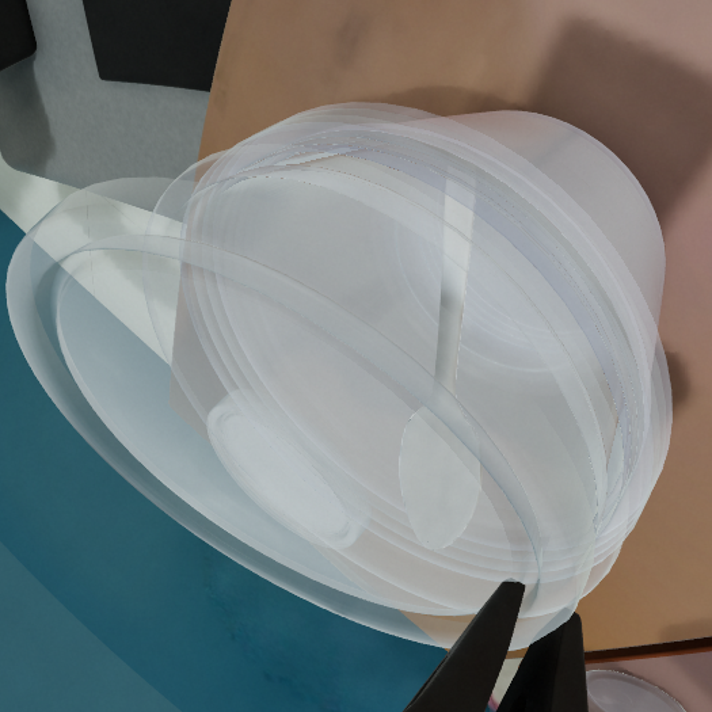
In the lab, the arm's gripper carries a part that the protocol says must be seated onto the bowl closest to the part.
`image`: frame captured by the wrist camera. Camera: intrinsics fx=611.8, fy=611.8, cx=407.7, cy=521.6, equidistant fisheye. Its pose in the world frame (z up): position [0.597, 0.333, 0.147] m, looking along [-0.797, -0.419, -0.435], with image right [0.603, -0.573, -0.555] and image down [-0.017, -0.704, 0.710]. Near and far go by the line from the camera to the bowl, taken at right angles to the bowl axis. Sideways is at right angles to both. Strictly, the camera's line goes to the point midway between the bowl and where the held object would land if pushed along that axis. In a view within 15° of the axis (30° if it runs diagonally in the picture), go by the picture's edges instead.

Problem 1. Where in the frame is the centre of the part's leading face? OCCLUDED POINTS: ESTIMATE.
(275, 459)
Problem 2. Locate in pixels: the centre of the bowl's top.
(338, 432)
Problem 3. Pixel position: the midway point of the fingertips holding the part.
(531, 608)
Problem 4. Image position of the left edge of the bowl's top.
(139, 243)
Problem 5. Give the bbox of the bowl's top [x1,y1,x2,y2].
[139, 155, 618, 617]
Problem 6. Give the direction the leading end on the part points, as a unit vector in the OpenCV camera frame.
[0.43, -0.81, 0.40]
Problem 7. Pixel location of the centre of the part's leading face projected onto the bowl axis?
(292, 481)
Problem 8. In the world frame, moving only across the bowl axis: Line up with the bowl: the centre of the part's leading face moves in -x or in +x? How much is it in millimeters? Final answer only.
-x, 0.7 mm
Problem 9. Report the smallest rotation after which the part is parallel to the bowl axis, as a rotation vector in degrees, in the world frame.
[-9, -2, 0]
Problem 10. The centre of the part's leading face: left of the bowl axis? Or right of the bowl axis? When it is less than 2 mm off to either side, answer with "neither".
left
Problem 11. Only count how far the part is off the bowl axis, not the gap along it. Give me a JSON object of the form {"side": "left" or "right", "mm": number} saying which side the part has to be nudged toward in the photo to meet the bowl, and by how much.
{"side": "right", "mm": 5.3}
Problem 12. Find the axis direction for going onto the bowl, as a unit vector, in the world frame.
[0.00, 0.00, -1.00]
